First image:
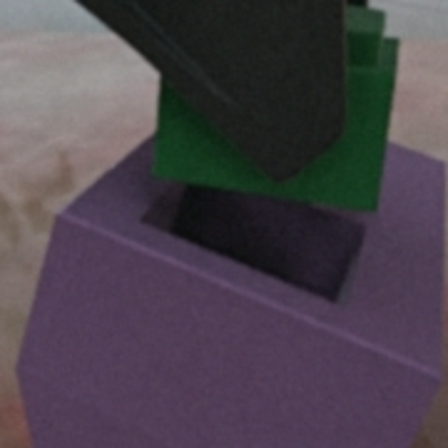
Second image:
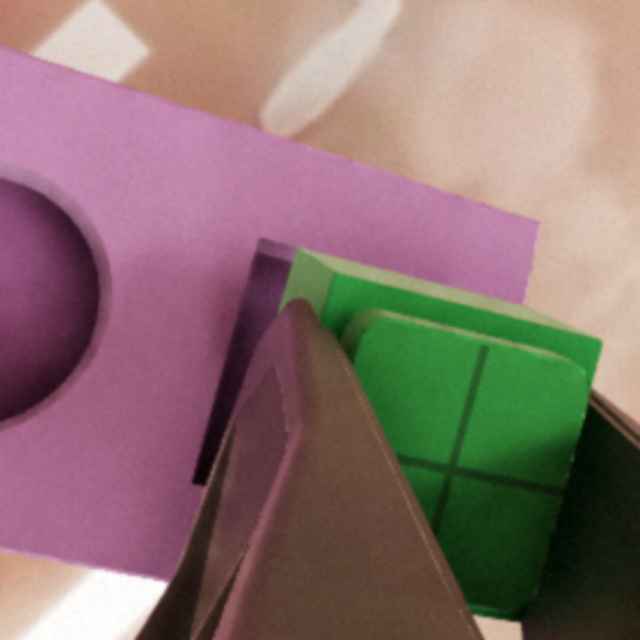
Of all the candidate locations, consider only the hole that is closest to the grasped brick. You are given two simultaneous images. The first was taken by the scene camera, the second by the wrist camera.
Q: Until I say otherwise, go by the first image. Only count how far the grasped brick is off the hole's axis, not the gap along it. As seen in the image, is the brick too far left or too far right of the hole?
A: Too far left

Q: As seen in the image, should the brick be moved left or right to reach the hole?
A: Right

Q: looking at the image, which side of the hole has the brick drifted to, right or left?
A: left

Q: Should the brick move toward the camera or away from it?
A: away

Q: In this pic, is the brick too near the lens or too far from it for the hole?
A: Too near

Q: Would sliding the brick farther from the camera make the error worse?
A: No

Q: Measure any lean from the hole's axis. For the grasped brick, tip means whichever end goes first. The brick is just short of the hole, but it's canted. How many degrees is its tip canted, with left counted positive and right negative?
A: -13°

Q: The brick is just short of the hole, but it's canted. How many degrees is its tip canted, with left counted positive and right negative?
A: -13°
